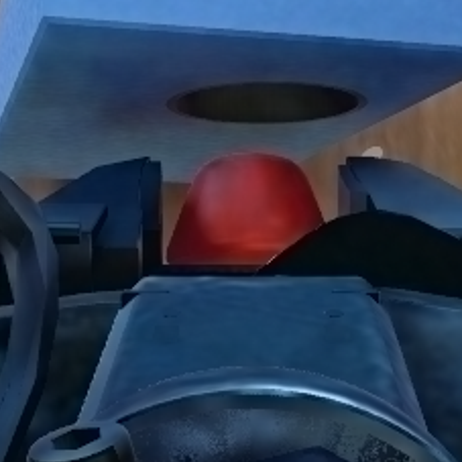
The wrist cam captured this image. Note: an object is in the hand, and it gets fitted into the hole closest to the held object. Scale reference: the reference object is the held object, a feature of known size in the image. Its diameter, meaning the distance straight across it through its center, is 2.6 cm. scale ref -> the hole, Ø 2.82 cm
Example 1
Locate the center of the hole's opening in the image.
[266, 104]

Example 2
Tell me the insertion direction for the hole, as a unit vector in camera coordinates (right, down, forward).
[-0.01, -0.97, 0.26]

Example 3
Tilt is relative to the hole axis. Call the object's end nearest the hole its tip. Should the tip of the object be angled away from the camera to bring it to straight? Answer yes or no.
no

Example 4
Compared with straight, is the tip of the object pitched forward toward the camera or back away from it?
The tip is pitched back away from the camera.

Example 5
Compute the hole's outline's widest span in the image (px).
184

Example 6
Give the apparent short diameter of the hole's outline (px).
40

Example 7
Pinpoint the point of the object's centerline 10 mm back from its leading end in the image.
[250, 221]

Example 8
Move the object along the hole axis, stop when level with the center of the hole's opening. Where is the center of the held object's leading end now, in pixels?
[250, 115]

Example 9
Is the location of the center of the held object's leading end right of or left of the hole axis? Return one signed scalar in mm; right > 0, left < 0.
-3

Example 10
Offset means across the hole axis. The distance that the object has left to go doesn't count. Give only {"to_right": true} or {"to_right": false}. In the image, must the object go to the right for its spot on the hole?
{"to_right": true}

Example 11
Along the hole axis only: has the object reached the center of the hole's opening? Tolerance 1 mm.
no

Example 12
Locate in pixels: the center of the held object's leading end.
[250, 158]

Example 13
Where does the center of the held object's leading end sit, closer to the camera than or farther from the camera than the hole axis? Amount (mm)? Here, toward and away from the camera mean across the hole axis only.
8 mm farther

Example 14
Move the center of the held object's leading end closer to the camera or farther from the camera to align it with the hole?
closer

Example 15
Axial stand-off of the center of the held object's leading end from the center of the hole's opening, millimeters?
7 mm
